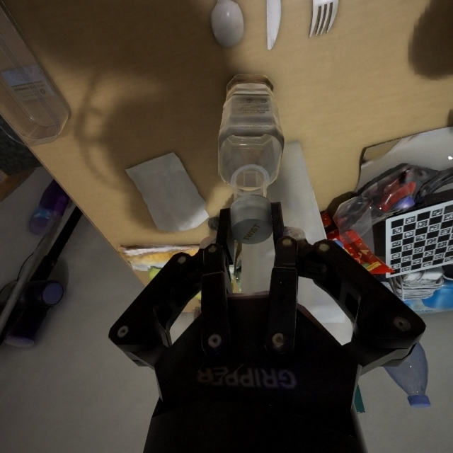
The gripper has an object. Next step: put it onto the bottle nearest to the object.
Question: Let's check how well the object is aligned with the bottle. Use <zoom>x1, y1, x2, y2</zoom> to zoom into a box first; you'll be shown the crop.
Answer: <zoom>200, 150, 300, 250</zoom>
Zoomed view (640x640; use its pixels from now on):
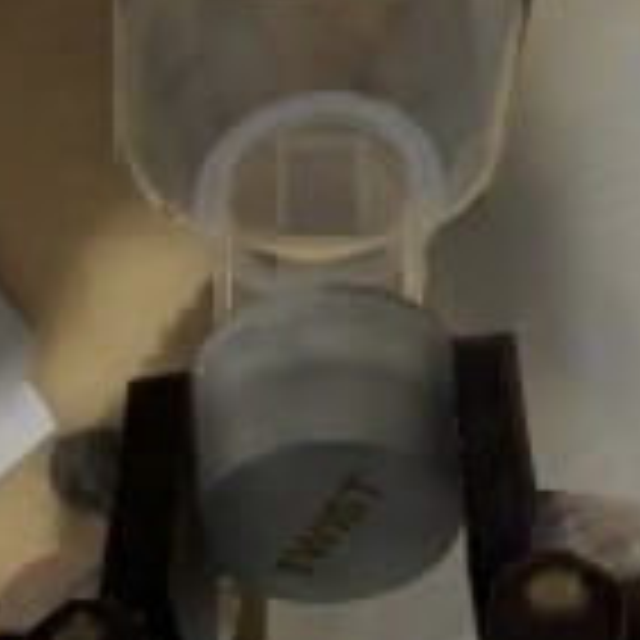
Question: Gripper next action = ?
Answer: Swing the object's rear end 5° toward the camera, pivoting on its leading end. Shift the object 2.4 mm toward the camera. Then guide it straight on.
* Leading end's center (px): [323, 382]
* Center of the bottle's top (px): [318, 304]
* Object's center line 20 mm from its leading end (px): [328, 516]
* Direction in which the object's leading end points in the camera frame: [0.03, -0.77, 0.64]
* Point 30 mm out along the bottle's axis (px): [319, 480]
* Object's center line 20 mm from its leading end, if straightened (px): [324, 506]
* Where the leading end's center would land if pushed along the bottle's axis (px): [323, 319]
